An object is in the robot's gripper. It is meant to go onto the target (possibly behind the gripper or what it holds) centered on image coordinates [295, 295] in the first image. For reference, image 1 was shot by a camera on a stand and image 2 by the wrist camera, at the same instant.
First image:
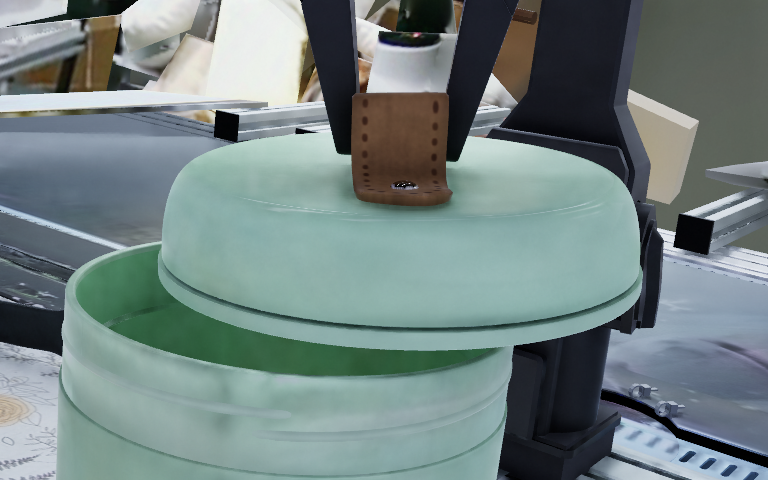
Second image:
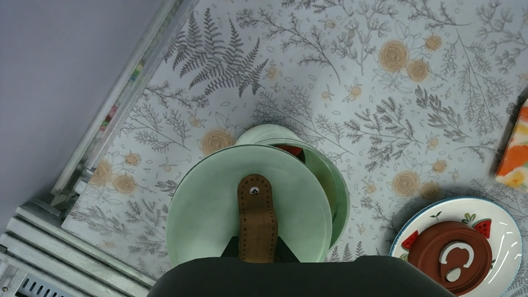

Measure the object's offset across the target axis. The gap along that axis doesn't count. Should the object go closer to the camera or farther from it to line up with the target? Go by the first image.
Closer
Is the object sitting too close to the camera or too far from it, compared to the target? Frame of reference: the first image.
Too far
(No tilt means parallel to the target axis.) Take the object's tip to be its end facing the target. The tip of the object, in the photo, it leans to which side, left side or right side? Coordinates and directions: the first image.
right
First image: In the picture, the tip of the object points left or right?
right
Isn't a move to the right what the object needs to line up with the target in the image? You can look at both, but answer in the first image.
No
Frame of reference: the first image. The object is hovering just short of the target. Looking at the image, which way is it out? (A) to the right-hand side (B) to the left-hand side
A
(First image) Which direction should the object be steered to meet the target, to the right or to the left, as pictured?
It should be steered to the left.
